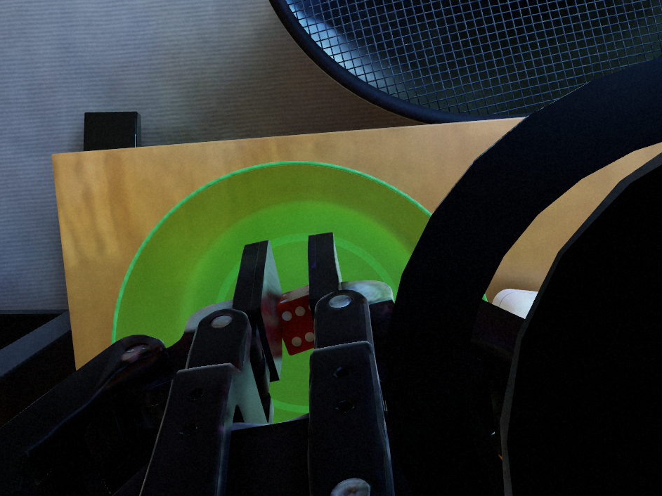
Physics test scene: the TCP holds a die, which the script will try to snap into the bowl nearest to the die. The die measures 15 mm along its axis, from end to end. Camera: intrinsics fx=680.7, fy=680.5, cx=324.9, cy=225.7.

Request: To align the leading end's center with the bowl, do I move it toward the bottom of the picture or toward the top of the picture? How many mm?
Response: Down, 16.8 mm
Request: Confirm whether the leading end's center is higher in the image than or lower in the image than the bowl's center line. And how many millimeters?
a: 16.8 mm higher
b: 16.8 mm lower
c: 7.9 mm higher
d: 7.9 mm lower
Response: a
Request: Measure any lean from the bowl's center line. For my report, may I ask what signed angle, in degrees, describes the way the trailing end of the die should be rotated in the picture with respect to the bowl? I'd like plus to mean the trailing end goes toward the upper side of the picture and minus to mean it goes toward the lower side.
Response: +2°
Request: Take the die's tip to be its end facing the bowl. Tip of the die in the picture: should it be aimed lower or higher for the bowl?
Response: lower
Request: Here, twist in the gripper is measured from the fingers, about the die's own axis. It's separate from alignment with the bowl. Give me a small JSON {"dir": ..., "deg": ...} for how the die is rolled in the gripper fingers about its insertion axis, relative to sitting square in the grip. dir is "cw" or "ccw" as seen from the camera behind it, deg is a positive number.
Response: {"dir": "ccw", "deg": 10}
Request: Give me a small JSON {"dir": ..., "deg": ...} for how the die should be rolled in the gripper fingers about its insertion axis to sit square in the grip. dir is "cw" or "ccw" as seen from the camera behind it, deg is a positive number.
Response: {"dir": "cw", "deg": 10}
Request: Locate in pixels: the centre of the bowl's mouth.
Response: [301, 355]
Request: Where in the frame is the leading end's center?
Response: [307, 310]
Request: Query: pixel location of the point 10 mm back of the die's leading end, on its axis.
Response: [305, 319]
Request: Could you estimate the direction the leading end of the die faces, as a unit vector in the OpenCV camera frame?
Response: [0.02, -0.14, 0.99]
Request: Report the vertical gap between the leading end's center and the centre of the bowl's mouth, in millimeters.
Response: 11.1 mm
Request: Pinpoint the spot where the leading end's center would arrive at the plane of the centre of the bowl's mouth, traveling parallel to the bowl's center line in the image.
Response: [309, 302]
